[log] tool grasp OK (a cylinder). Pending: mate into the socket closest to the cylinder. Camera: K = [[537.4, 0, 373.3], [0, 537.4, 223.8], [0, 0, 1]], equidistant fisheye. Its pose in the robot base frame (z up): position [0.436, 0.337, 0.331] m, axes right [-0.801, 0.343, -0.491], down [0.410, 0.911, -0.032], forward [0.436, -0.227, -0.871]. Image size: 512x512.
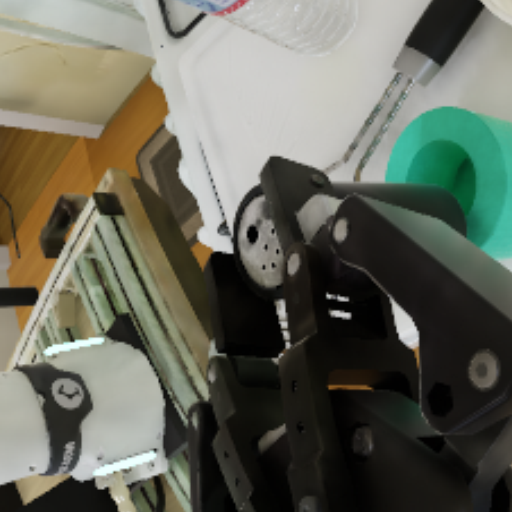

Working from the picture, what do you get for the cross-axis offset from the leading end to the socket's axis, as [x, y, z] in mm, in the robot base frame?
[-8.8, -17.7, 0.9]
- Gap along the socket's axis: 6.1 mm
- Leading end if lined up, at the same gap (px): [430, 184]
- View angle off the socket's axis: 40 deg
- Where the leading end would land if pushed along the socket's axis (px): [437, 229]
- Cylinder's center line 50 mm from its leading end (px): [354, 234]
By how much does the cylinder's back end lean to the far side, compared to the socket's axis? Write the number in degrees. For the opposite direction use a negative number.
-8
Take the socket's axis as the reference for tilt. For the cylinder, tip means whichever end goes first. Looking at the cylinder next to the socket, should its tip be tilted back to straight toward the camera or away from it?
Its tip should be tilted back toward the camera.
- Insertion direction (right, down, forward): [0.73, 0.00, 0.68]
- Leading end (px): [429, 229]
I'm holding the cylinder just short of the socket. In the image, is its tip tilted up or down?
Up
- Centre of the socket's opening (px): [439, 185]
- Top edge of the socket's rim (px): [440, 139]
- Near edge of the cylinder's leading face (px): [468, 231]
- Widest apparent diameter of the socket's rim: 92 px
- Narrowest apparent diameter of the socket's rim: 70 px
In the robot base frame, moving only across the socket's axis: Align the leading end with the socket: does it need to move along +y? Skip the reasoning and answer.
No
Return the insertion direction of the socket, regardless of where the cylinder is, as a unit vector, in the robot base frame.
[-0.29, 0.10, -0.95]
